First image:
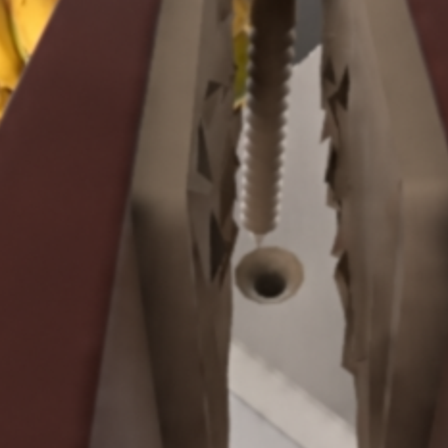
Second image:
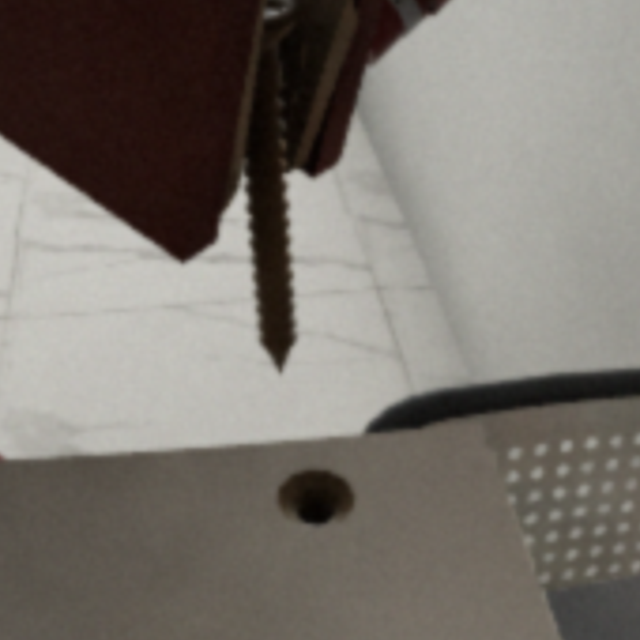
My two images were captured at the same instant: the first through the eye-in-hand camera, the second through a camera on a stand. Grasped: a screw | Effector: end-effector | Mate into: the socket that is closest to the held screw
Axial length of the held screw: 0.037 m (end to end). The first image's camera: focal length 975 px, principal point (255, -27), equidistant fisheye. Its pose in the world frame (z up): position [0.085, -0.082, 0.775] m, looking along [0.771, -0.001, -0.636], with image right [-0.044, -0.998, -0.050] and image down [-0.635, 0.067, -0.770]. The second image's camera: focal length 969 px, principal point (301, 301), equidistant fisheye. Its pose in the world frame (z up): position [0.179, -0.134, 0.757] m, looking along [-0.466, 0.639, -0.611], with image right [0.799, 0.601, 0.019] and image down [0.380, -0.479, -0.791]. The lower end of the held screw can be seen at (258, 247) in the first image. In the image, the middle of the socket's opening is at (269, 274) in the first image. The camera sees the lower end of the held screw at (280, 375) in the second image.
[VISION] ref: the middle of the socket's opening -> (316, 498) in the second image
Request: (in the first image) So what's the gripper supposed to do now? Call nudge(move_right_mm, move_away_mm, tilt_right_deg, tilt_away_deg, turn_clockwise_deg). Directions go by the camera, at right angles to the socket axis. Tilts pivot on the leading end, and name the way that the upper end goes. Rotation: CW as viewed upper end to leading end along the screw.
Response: nudge(0.9, 5.1, -5, 1, 0)
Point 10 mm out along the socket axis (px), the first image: (265, 222)
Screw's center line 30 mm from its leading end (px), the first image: (273, 18)
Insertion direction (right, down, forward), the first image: [0.05, 0.77, 0.64]
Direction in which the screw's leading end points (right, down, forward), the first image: [-0.04, 0.77, 0.64]
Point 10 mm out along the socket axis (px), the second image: (319, 427)
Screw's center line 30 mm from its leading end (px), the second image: (258, 87)
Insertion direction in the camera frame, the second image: [-0.02, 0.79, 0.61]
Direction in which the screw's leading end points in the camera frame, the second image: [0.04, 0.75, 0.66]
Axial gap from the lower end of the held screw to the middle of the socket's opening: 13.0 mm
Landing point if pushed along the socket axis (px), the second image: (280, 469)
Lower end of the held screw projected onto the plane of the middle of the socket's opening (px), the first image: (264, 315)

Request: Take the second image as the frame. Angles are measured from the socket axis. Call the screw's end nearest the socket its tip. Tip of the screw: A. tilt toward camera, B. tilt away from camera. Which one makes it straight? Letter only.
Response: A

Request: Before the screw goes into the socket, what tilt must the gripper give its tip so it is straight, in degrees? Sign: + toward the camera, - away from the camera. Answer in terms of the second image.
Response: +4°
